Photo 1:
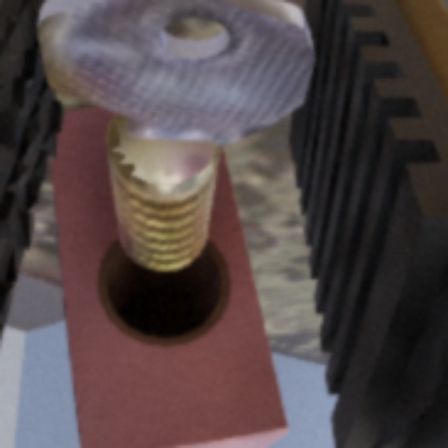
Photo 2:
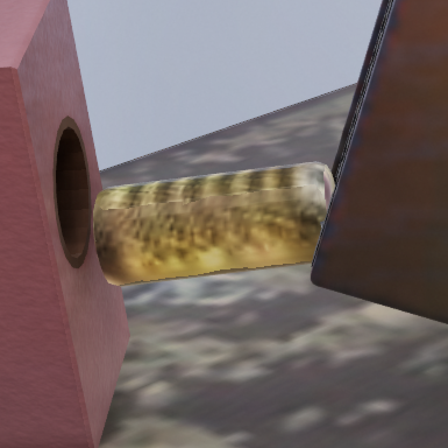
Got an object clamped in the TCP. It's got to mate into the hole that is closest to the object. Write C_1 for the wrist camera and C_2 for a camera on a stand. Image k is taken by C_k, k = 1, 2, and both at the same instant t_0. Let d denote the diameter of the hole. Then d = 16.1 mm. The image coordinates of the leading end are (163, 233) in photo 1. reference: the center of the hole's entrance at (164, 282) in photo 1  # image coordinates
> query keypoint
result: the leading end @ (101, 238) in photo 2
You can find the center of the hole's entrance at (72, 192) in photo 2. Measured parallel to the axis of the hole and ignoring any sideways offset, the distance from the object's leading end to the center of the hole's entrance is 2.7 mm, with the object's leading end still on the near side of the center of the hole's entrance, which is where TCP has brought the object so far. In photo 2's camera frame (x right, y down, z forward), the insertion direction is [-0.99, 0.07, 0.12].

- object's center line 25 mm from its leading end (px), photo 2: (299, 214)
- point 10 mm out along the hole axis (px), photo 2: (152, 187)
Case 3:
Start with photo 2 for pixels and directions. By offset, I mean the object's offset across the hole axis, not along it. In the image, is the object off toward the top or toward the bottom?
Bottom
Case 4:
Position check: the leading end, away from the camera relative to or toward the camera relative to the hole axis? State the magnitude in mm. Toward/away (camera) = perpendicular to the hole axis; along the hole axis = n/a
away, 2.5 mm
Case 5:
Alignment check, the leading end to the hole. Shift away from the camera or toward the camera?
toward
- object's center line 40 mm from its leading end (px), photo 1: (163, 77)
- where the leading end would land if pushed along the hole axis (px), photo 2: (80, 239)
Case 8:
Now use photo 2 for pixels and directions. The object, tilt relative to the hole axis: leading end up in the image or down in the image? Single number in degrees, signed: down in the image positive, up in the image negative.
4
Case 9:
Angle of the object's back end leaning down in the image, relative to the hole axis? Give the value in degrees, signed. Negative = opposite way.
-4
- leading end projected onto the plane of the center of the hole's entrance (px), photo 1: (162, 240)
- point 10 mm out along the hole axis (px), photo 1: (166, 255)
